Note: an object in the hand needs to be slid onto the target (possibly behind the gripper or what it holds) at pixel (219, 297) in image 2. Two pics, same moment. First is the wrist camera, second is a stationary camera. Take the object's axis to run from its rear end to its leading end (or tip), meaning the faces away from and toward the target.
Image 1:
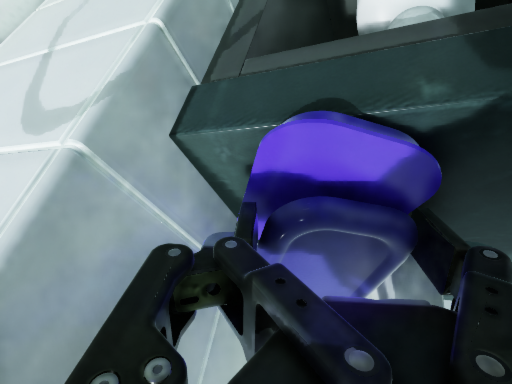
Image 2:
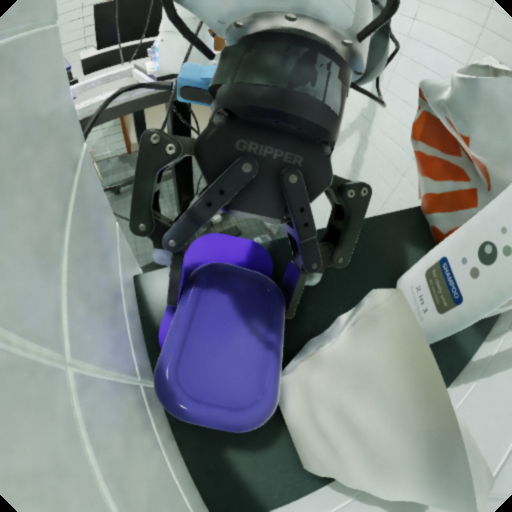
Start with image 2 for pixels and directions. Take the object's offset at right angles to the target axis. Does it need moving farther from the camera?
Yes.
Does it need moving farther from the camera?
Yes.
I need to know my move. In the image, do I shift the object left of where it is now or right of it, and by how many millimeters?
Left of it, 7 mm
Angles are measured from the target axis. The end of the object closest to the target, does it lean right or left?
It leans left.
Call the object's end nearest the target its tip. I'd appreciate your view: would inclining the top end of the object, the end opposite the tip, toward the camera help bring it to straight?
Yes
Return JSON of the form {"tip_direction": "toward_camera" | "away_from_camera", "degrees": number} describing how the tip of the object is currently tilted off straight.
{"tip_direction": "toward_camera", "degrees": 13}
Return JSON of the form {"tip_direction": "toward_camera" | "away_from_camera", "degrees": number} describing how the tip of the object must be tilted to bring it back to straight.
{"tip_direction": "away_from_camera", "degrees": 13}
